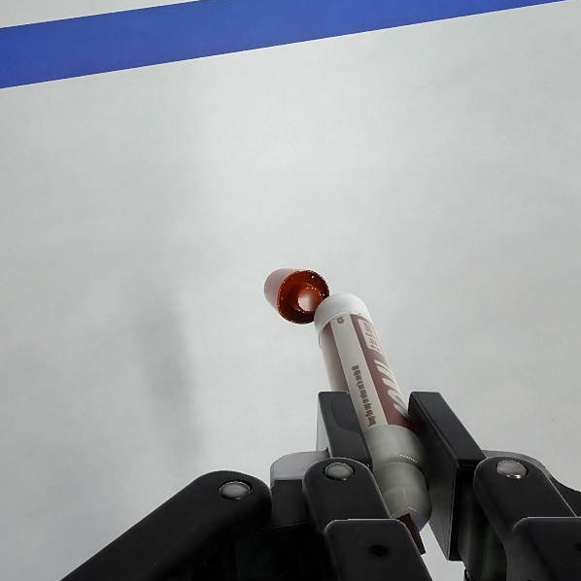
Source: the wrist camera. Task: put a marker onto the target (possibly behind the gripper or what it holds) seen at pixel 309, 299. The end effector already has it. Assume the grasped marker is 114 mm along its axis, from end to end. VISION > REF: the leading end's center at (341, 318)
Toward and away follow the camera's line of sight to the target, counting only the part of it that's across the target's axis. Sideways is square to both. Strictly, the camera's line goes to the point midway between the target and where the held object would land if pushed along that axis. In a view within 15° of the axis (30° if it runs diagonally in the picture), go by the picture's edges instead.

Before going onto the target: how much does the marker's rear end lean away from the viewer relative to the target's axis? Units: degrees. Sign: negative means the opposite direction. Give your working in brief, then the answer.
Leading end at (341, 318)
50 mm back along its center line: (364, 391)
If it were straight, that would be at (413, 349)
The difference has a component of 22.8 px toward the viewer
At about 3.4 px/mm, that's 22.8 / 3.4 = 6.7 mm
Its rear end leans asin(6.7 / 50) = 8° that way, so its leading end points away from the viewer
Answer: -8

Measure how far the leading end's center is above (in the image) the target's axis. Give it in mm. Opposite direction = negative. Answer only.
-1.5

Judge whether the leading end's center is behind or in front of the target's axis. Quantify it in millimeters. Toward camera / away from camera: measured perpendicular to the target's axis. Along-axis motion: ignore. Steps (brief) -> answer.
Leading end at (341, 318), target at (309, 299)
Gap along the axis ≈ 3.4 mm
Pushed straight on, it lands at (337, 316)
Its miss has a component of 31.8 px away from the viewer
Scale that way ≈ 2.83 px/mm
Offset = 31.8 / 2.83 = 11.2 mm
Answer: 11.2 mm behind

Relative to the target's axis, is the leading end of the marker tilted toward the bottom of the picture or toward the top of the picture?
Up

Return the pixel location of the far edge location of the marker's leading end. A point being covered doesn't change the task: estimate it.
(364, 329)

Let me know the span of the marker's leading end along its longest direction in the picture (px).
55

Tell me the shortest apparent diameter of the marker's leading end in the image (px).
50

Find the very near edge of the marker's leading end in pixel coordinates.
(317, 306)

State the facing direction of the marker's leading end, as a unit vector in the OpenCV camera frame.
[-0.01, -0.42, 0.91]

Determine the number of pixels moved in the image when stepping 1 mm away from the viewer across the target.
2.9

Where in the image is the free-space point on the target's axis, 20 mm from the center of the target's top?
(332, 309)
